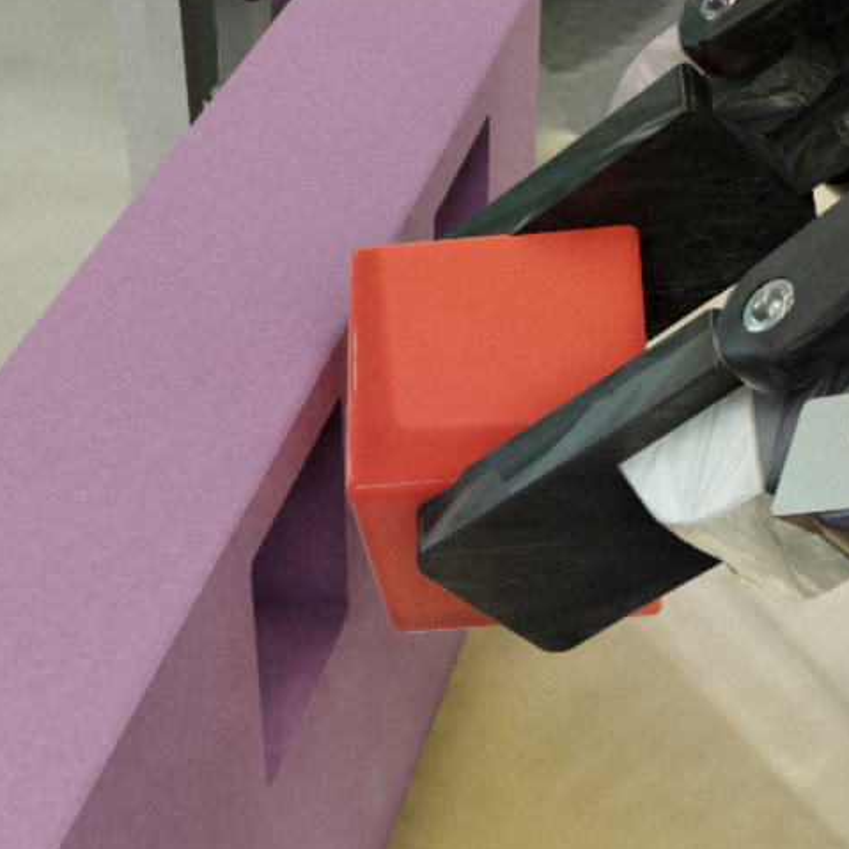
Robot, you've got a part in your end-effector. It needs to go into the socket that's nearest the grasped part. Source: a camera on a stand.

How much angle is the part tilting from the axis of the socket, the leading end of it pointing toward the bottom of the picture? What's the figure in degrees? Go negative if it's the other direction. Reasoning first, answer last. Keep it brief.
Leading end at [370, 446]
10 mm back along its center line: [465, 438]
If it were straight, that would be at [463, 460]
The difference has a component of 21.8 px toward the top of the picture
At about 9.71 px/mm, that's 21.8 / 9.71 = 2.2 mm
Its back end leans asin(2.2 / 10) = 13° that way, so its leading end points toward the bottom of the picture
=> 13

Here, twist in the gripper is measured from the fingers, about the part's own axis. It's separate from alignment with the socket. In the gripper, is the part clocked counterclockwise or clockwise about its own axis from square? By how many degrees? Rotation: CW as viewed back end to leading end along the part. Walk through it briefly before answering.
Across its leading end, its midline runs from [369, 569] to [371, 331]
Square in the fingers, that would run from [365, 557] to [375, 344]
So it's rolled about 8° counterclockwise
=> Counterclockwise, 8 deg

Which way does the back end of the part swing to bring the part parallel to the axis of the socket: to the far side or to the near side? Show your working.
If it were straight, the part would be seen about 77° from end-on
It's seen about 82° from end-on
Its back end leans 82 - 77 = 5° to the far side, so its leading end points to the near side
=> Near side

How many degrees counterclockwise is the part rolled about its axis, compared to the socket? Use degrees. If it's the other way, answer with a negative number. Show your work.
Across its leading end, its midline runs from [369, 569] to [371, 331]
Matched to the socket, that would run from [359, 530] to [380, 371]
So it's rolled about 22° counterclockwise
=> 22

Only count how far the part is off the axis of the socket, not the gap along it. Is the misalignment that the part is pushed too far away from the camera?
No

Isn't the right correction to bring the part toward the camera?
No
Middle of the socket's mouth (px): [304, 591]
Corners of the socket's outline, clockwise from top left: [341, 392], [348, 613], [267, 794], [249, 565]
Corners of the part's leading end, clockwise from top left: [347, 243], [392, 409], [391, 638], [343, 491]
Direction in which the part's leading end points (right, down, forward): [-0.99, 0.07, 0.08]
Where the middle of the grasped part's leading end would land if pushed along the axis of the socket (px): [309, 437]
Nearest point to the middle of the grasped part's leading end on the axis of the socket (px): [362, 600]
